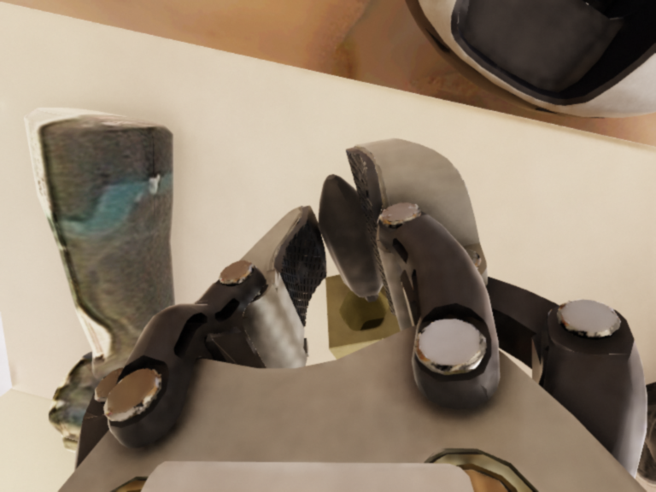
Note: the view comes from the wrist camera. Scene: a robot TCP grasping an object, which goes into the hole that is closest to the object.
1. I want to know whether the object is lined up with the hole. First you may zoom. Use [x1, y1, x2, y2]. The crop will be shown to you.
[230, 100, 510, 380]
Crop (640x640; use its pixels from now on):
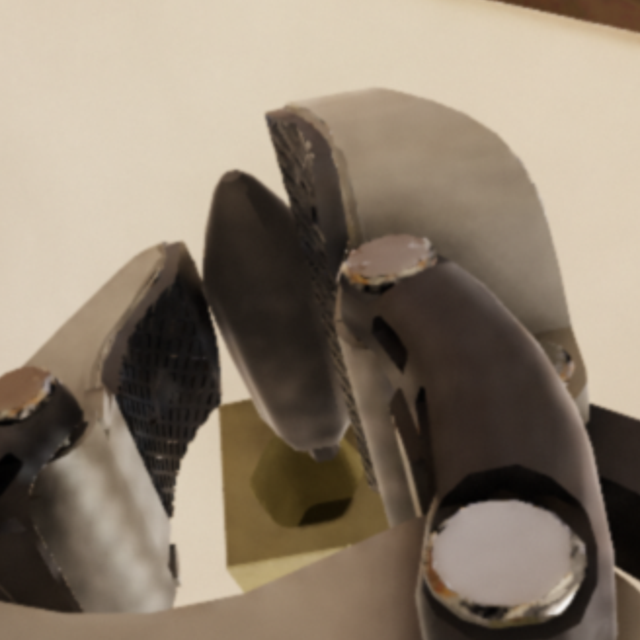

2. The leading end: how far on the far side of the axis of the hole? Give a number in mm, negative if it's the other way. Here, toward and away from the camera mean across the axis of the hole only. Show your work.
Leading end at (324, 450), hole at (306, 474)
Gap along the axis ≈ 4.7 mm
Pushed straight in, it lands at (330, 463)
Its miss has a component of 0.9 px away from the camera
Scale that way ≈ 4.82 px/mm
Offset = 0.9 / 4.82 = 0.2 mm
Answer: +0.2

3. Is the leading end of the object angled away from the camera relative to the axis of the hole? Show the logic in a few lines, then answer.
If it were straight, the object would be seen about 32° from end-on
It's seen about 43° from end-on
Its rear end leans 43 - 32 = 11° away from the camera, so its leading end points toward the camera
Answer: No

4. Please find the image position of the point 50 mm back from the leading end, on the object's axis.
(245, 217)

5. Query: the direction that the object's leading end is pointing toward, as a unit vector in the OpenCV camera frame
[0.30, 0.74, 0.60]

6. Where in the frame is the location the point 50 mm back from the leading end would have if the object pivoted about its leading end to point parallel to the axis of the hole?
(246, 265)

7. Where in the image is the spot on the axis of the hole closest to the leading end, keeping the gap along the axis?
(300, 462)
